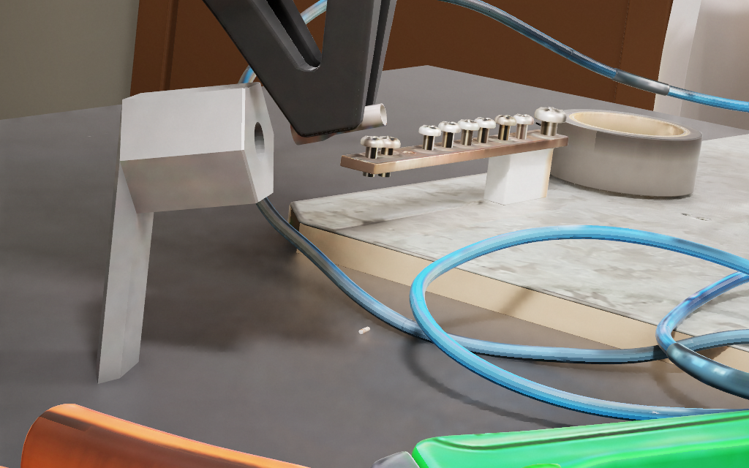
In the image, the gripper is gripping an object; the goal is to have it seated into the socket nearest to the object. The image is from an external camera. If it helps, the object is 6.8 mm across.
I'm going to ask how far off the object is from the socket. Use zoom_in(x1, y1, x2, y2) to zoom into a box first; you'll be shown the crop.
zoom_in(220, 20, 400, 200)
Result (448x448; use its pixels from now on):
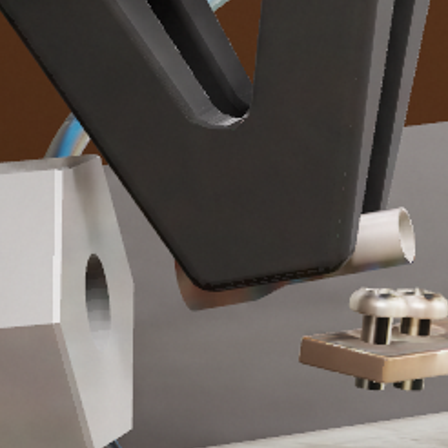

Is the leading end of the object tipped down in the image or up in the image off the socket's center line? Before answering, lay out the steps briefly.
Leading end at (187,273)
20 mm back along its center line: (399,236)
If it were straight, that would be at (405,253)
The difference has a component of 17.6 px up in the image
At about 11.22 px/mm, that's 17.6 / 11.22 = 1.6 mm
Its back end leans asin(1.6 / 20) = 5° that way, so its leading end points down in the image
So: down

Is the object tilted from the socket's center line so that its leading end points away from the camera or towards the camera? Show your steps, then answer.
Leading end at (187,273)
20 mm back along its center line: (399,236)
If it were straight, that would be at (405,253)
The difference has a component of 3.5 px towards the camera
At about 2.06 px/mm, that's 3.5 / 2.06 = 1.7 mm
Its back end leans asin(1.7 / 20) = 5° that way, so its leading end points away from the camera
So: away

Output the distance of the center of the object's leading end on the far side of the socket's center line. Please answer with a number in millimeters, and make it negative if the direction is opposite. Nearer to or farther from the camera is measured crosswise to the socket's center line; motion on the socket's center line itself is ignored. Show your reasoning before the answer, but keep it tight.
Leading end at (187,273), socket at (97,302)
Gap along the axis ≈ 8.6 mm
Pushed straight in, it lands at (95,282)
Its miss has a component of 0.7 px towards the camera
Scale that way ≈ 2.65 px/mm
Offset = 0.7 / 2.65 = 0.3 mm
So: -0.3
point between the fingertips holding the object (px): (288,272)
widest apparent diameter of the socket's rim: 99 px
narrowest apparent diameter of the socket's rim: 24 px
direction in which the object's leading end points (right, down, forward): [-0.95, 0.15, 0.28]
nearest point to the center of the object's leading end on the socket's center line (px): (190,294)
